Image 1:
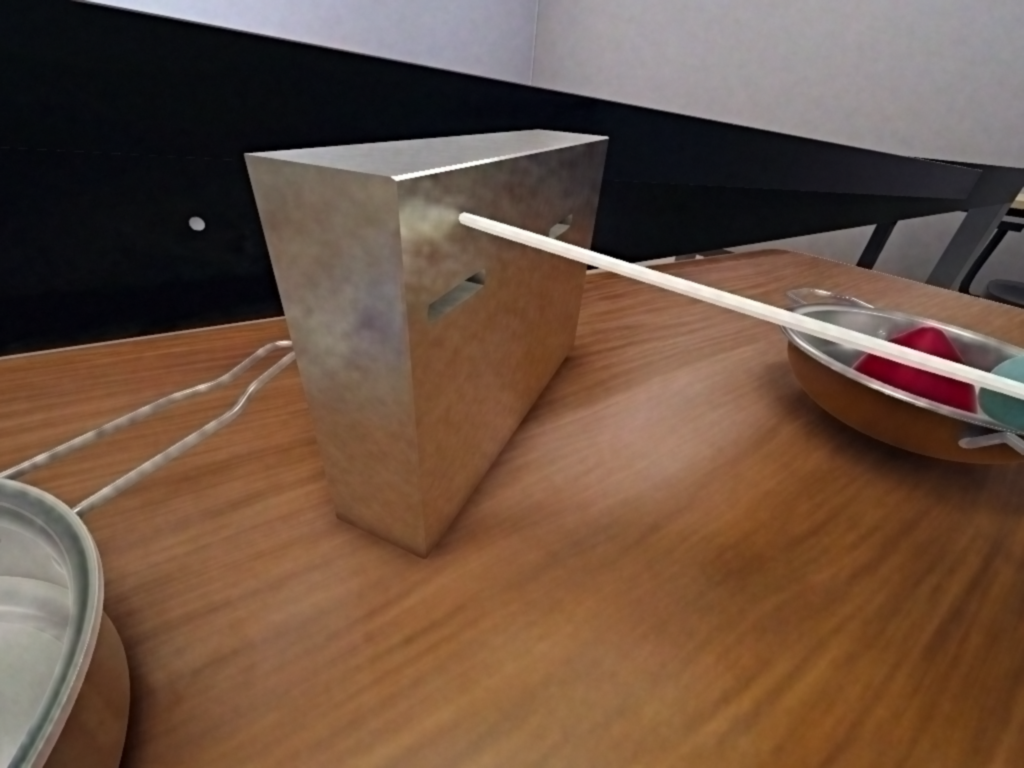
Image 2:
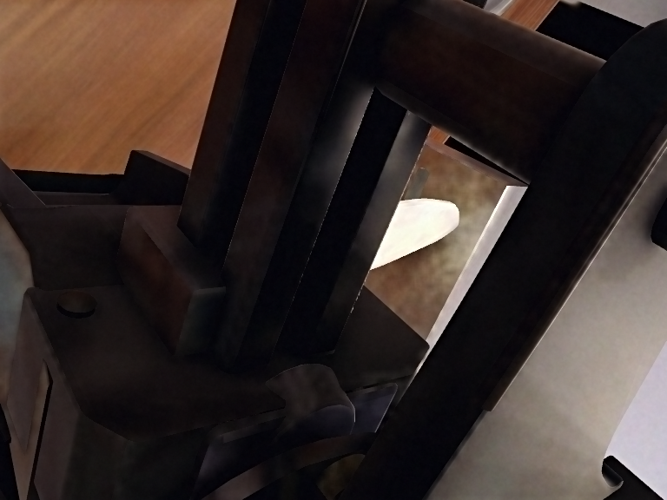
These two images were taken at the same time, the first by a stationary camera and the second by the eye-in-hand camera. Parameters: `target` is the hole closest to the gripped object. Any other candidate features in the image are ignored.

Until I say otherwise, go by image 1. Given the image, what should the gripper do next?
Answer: Tilt the gripped object's tail end 6° up in the image and 11° toward the camera, pivoting on its leading end. Roll it 19° counterclockwise, as seen from its tail end. Move the gripped object 12.6 mm down in the image and 6.3 mm away from the camera. Then slide it straight in.
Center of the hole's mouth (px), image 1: x=459, y=294
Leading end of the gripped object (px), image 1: x=460, y=217
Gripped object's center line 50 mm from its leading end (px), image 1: x=764, y=317
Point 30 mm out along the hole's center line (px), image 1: x=619, y=333
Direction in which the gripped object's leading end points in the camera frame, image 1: [-0.93, -0.34, 0.10]
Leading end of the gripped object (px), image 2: x=454, y=225
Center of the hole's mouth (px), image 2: x=408, y=205
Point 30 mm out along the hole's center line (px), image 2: x=356, y=207
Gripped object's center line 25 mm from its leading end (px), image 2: x=397, y=233
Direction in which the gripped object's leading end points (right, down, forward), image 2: [0.66, -0.11, 0.75]
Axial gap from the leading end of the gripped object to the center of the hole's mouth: 1.1 mm
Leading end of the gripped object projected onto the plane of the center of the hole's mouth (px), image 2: x=455, y=225
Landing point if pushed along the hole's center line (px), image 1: x=454, y=216
